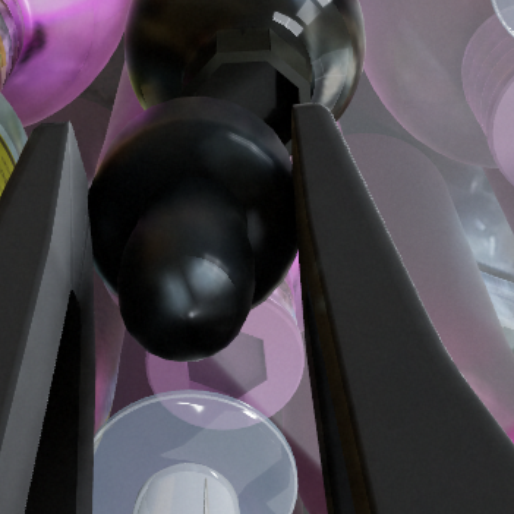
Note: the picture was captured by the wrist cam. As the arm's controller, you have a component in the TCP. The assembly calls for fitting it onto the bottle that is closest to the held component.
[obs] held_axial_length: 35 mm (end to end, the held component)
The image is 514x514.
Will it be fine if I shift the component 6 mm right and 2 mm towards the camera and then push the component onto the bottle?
No. Tilt the component's rear end 9° away from the camera, pivoting on its leading end. Then make that move, and slide it straight on.

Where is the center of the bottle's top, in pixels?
(247, 111)

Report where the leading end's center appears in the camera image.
(197, 191)

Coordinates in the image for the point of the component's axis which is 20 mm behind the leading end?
(190, 253)

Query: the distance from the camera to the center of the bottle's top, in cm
14.5 cm

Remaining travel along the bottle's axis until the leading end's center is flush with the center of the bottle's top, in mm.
18 mm

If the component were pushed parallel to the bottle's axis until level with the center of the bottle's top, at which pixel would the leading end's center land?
(202, 128)

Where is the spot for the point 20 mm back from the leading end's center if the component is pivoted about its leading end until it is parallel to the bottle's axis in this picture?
(190, 284)

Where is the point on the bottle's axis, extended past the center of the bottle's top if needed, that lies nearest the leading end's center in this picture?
(248, 172)
